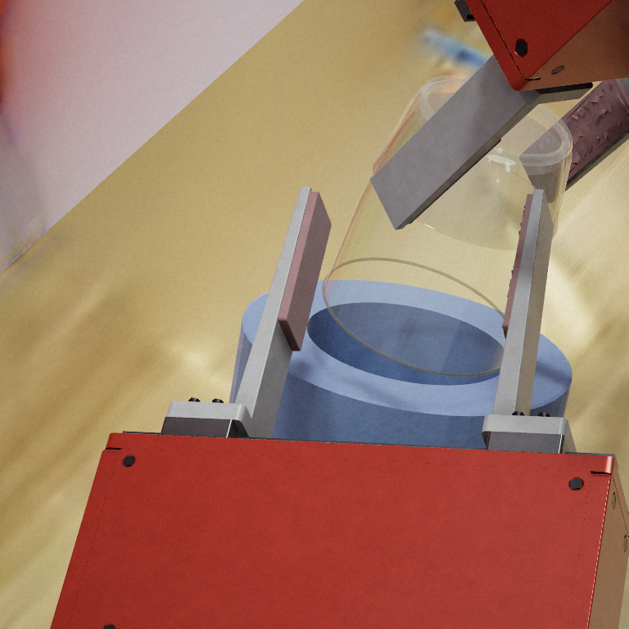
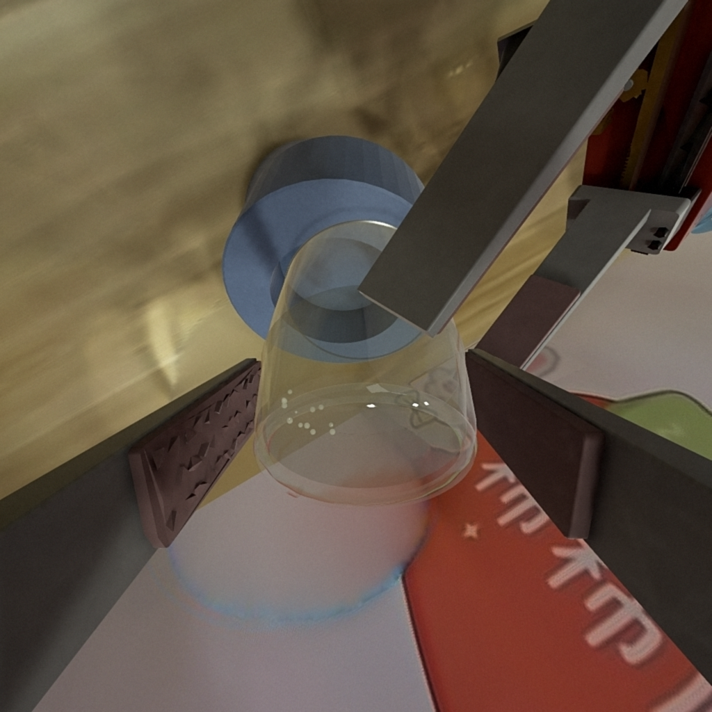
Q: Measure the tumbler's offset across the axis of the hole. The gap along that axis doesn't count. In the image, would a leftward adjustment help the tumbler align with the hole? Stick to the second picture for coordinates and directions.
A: Yes
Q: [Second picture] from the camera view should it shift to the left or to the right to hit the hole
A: to the left
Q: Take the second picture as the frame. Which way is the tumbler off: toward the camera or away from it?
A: Toward the camera, 16.2 mm.
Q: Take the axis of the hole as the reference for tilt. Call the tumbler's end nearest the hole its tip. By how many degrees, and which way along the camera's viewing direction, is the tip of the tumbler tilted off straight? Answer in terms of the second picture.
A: 12.4° away from the camera
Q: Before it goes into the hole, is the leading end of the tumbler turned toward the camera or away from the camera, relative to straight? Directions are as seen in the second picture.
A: away
